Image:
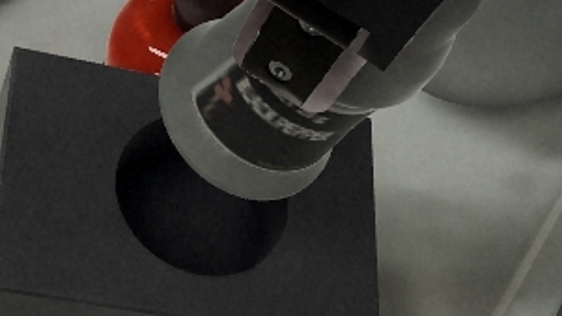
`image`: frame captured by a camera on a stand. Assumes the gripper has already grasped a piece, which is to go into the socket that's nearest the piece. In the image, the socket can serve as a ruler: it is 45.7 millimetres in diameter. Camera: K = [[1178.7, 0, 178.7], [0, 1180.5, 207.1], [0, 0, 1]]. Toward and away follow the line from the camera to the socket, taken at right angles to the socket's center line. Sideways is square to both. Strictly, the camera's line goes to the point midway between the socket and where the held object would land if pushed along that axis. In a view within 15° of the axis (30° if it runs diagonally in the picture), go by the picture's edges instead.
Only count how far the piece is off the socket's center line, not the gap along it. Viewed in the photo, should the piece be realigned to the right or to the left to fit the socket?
Right
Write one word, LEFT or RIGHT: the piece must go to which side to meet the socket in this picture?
RIGHT
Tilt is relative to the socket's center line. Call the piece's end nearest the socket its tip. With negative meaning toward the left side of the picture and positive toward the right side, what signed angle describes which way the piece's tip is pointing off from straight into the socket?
-10°
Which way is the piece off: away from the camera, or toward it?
away
